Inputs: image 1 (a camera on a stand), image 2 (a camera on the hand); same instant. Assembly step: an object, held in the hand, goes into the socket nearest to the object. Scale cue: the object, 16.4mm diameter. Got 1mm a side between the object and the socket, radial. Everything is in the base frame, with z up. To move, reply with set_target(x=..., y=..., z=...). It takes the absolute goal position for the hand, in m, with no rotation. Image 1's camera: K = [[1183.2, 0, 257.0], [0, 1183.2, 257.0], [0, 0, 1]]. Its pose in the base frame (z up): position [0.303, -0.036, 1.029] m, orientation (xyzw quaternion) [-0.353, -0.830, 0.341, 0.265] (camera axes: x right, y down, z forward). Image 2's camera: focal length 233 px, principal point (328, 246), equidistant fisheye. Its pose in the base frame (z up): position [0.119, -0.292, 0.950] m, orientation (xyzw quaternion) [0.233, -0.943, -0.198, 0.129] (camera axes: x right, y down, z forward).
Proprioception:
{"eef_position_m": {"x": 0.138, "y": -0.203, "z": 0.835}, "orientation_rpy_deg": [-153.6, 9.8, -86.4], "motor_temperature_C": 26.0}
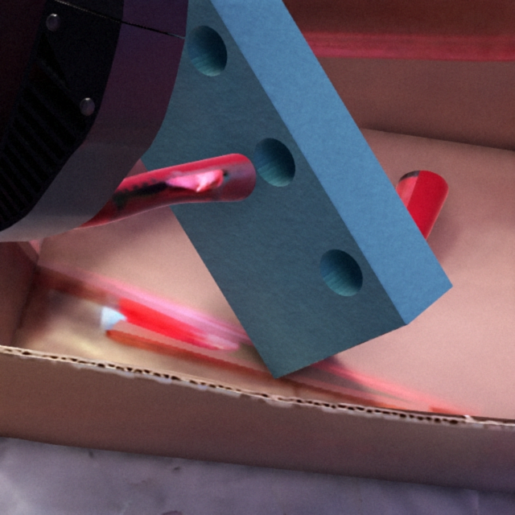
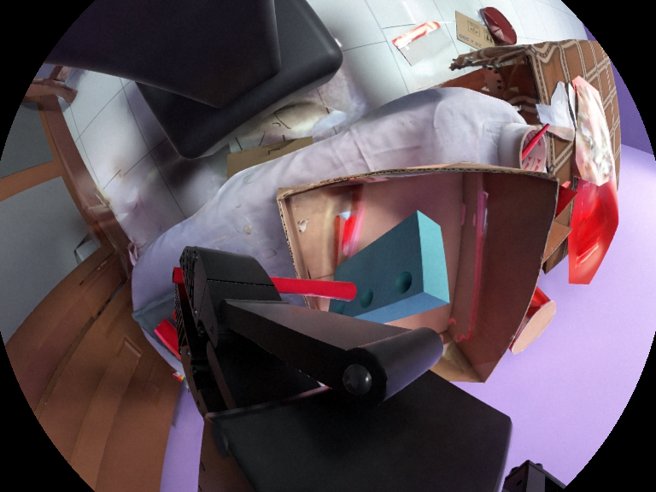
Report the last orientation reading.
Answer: [-153.6, 9.8, -86.4]

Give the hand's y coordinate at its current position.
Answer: -0.203 m
